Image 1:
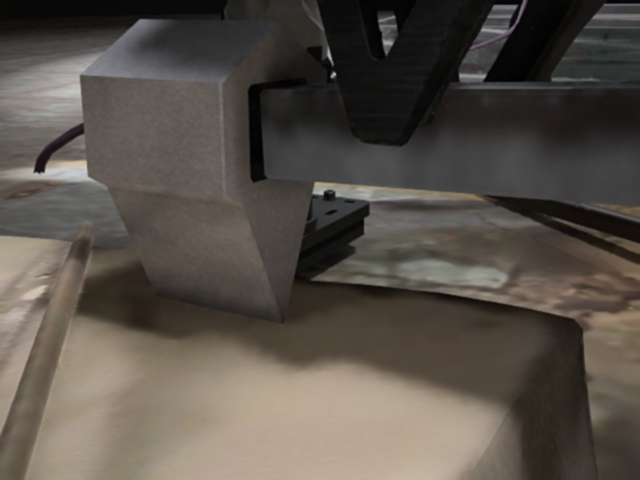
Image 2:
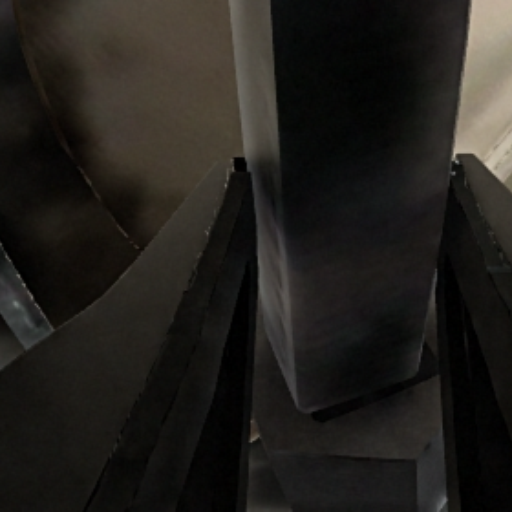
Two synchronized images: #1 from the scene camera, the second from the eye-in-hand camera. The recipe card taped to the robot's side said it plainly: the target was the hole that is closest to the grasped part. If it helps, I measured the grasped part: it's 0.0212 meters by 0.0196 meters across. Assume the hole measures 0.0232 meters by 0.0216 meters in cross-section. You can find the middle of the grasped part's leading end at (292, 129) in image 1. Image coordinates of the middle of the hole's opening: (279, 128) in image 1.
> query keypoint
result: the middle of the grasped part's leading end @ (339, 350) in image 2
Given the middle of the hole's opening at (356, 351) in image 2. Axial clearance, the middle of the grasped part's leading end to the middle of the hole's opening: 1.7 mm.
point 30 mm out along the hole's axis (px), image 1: (396, 138)
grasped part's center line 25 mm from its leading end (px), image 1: (383, 132)
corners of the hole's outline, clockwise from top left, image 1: (247, 85), (307, 76), (308, 166), (250, 183)
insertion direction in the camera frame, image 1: [-0.84, -0.14, 0.52]
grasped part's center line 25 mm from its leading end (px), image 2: (341, 262)
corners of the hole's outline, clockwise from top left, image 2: (273, 330), (390, 285), (445, 371), (315, 425)
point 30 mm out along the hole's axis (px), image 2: (339, 242)
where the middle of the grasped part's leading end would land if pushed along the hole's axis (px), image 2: (340, 355)
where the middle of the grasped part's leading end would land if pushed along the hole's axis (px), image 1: (286, 129)
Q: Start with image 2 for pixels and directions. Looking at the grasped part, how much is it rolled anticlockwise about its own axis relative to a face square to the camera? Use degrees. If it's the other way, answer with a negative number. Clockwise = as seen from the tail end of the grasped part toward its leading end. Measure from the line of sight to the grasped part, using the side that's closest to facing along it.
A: +22
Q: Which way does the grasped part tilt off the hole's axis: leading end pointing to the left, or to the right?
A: left
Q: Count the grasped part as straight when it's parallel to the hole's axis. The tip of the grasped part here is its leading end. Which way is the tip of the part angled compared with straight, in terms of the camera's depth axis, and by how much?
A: Away from the camera, 2°
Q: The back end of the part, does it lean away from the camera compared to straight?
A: No
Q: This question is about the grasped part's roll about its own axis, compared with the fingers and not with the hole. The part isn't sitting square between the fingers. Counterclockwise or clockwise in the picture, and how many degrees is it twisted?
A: Counterclockwise, 21°
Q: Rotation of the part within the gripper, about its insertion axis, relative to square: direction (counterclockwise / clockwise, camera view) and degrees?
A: counterclockwise, 21°
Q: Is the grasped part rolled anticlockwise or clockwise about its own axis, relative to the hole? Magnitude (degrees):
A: 1° clockwise
